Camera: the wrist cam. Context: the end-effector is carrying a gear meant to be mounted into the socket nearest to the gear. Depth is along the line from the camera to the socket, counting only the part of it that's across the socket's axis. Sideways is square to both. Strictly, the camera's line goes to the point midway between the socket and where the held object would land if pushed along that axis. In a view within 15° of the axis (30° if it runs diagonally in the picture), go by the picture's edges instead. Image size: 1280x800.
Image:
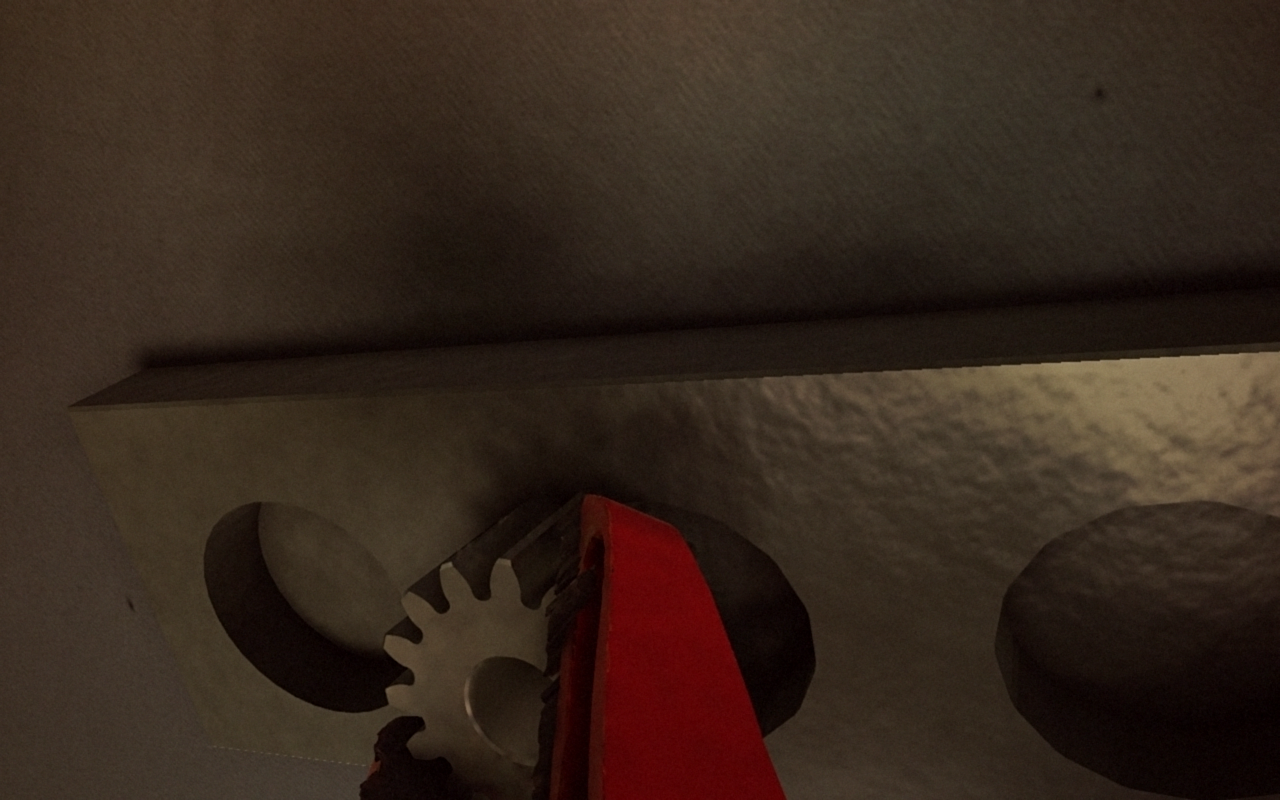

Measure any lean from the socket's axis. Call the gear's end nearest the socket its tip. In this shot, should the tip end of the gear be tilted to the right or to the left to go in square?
It should be tilted to the left.
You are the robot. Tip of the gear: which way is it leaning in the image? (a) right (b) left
a
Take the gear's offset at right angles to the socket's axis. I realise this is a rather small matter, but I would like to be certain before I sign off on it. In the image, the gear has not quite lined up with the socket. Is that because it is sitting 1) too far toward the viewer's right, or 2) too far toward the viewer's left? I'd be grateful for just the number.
2
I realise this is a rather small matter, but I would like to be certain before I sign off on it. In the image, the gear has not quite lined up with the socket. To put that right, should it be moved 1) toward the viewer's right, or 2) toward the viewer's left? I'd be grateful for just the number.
1
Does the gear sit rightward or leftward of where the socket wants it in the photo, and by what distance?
Leftward, 9.7 mm
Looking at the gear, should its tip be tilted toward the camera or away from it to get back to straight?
toward
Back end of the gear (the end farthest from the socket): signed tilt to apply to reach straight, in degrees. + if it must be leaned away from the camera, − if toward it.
4.8°
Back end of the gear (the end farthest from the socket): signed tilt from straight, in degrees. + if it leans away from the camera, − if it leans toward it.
-4.8°
